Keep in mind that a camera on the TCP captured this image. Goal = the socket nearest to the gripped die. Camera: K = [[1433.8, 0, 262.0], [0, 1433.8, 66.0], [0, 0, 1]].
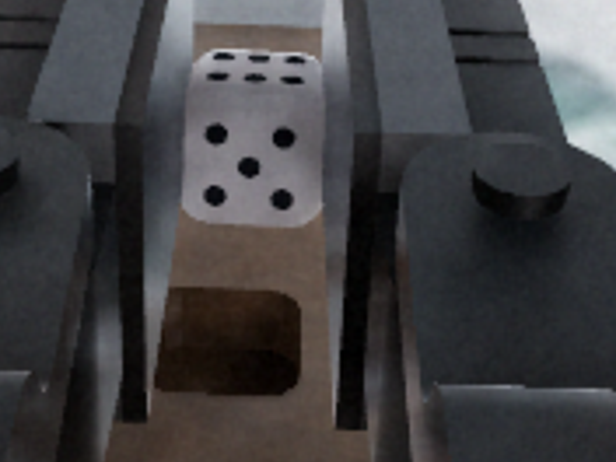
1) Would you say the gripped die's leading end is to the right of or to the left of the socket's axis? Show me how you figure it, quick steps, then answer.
Leading end at (253, 203), socket at (221, 338)
Gap along the axis ≈ 14.8 mm
Pushed straight in, it lands at (249, 338)
Its miss has a component of 28.2 px right
Scale that way ≈ 11.19 px/mm
Offset = 28.2 / 11.19 = 2.5 mm
So: right
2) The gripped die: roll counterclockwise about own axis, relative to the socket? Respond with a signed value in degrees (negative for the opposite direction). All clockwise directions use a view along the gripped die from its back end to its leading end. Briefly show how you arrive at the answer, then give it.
Across its leading end, its midline runs from (185, 199) to (321, 207)
Matched to the socket, that would run from (185, 200) to (321, 205)
So it's rolled about 3° clockwise
So: -3
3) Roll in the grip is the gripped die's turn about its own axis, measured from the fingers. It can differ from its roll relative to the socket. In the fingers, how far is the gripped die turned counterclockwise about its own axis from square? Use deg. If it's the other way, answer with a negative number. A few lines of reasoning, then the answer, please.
Across its leading end, its midline runs from (185, 199) to (321, 207)
Square in the fingers, that would run from (185, 200) to (321, 205)
So it's rolled about 4° clockwise
So: -4
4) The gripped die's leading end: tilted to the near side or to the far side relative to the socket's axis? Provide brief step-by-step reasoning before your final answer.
If it were straight, the gripped die would be seen about 55° from end-on
It's seen about 64° from end-on
Its back end leans 64 - 55 = 9° to the far side, so its leading end points to the near side
So: near side
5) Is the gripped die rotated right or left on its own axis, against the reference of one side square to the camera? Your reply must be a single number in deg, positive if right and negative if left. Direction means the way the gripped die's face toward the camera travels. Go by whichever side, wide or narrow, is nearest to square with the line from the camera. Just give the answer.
-4
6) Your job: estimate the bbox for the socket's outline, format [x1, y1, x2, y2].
[132, 285, 301, 397]
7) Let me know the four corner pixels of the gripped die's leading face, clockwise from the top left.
(194, 170), (323, 177), (318, 239), (176, 230)
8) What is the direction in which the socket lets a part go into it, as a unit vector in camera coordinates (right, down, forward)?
[-0.03, 0.87, 0.50]
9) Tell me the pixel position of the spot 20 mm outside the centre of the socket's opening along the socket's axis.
(224, 150)
